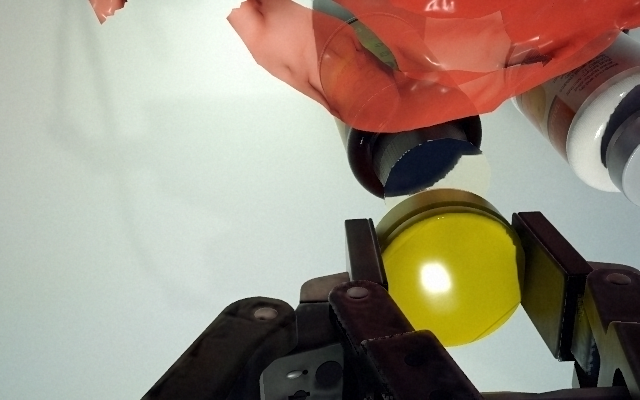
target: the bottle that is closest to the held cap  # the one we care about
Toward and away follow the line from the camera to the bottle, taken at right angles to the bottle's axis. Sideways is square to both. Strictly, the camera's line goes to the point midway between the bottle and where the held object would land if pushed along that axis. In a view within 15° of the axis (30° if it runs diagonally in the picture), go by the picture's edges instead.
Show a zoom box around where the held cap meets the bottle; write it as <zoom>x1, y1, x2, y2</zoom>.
<zoom>310, 50, 640, 380</zoom>
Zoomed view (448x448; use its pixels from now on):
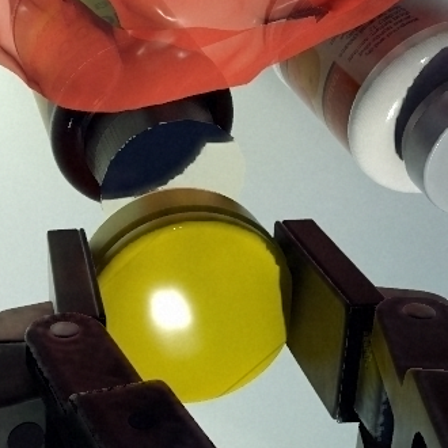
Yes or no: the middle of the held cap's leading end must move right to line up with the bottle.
yes
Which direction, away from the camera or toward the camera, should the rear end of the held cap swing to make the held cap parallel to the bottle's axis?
away
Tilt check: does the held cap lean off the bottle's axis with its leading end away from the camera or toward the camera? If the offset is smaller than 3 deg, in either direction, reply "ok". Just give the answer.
away
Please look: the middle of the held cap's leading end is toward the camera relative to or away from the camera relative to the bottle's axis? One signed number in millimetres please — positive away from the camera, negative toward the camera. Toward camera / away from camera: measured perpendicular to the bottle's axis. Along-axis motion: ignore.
-8.3
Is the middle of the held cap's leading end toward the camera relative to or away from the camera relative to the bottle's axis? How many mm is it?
8.3 mm toward
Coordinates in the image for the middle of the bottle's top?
(173, 185)
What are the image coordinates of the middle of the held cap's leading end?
(175, 279)
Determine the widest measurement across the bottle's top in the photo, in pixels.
151
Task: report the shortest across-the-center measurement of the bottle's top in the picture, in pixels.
117
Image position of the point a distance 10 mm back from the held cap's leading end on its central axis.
(185, 303)
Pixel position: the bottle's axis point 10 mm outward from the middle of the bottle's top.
(186, 209)
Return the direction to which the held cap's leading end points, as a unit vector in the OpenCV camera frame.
[-0.03, -0.38, 0.92]
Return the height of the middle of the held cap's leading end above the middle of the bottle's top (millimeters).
38.4
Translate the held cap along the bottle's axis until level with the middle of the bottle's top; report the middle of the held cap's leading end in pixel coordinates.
(127, 177)
